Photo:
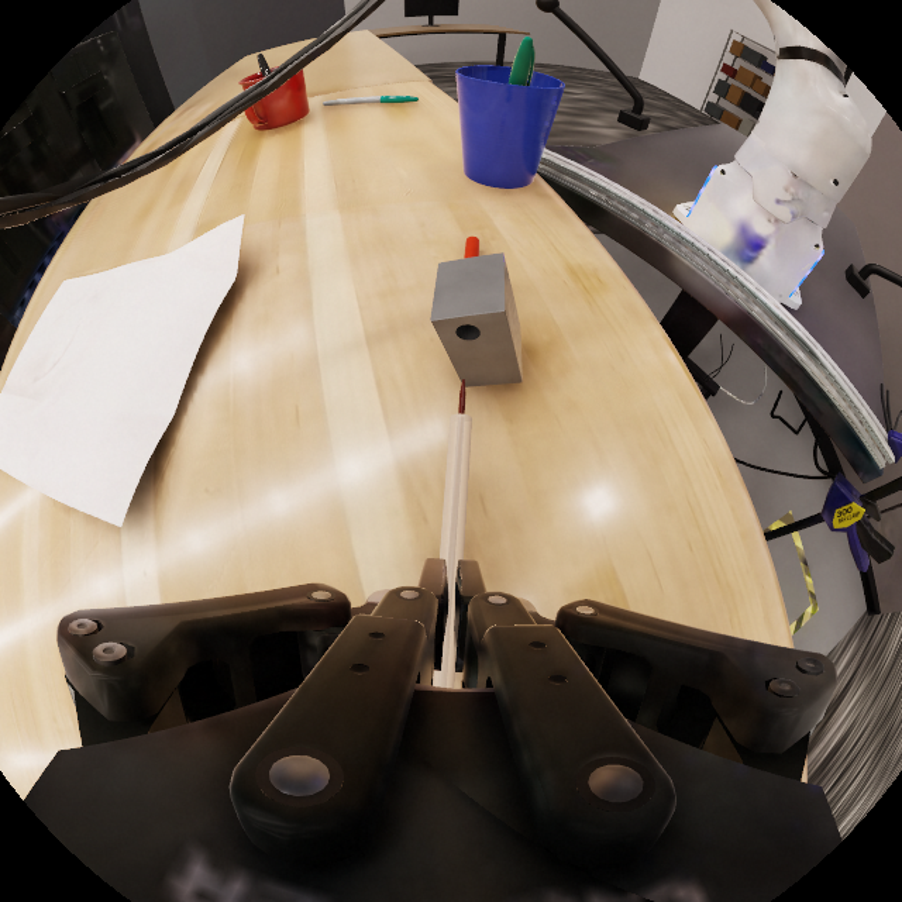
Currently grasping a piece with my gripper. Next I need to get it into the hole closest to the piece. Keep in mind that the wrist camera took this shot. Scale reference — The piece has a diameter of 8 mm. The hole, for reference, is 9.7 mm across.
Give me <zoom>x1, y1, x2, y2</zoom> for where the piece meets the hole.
<zoom>380, 290, 530, 440</zoom>
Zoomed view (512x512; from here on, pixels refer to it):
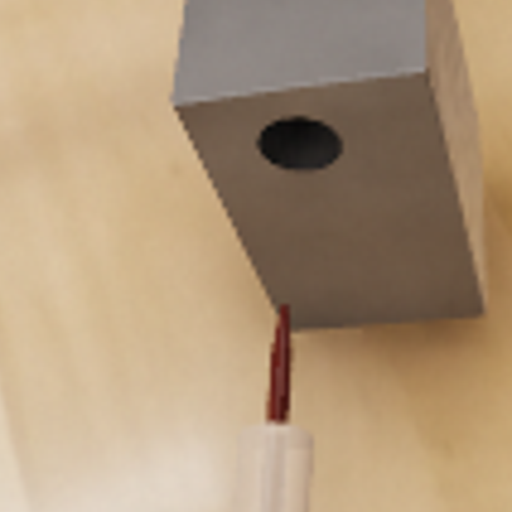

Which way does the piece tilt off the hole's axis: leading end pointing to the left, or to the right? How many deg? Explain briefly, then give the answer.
Leading end at (284,305)
20 mm back along its center line: (273,472)
If it were straight, that would be at (274,466)
The difference has a component of 0.3 px to the left
At about 9.56 px/mm, that's 0.3 / 9.56 = 0.0 mm
Its rear end leans asin(0.0 / 20) = 0° that way
So: 0 deg

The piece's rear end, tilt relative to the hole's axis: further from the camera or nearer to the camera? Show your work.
If it were straight, the piece would be seen about 57° from end-on
It's seen about 62° from end-on
Its rear end leans 62 - 57 = 5° further from the camera, so its leading end points nearer to the camera
So: Further

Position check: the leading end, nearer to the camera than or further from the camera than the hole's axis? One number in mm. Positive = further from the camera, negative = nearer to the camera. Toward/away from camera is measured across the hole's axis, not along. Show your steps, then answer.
Leading end at (284,305), hole at (299,145)
Gap along the axis ≈ 17.9 mm
Pushed straight in, it lands at (292,180)
Its miss has a component of 35.4 px further from the camera
Scale that way ≈ 5.38 px/mm
Offset = 35.4 / 5.38 = 6.6 mm
So: 6.6
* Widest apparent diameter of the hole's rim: 84 px
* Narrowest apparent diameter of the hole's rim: 53 px
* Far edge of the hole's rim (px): (298,171)
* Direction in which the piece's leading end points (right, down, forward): [0.07, -0.95, 0.30]
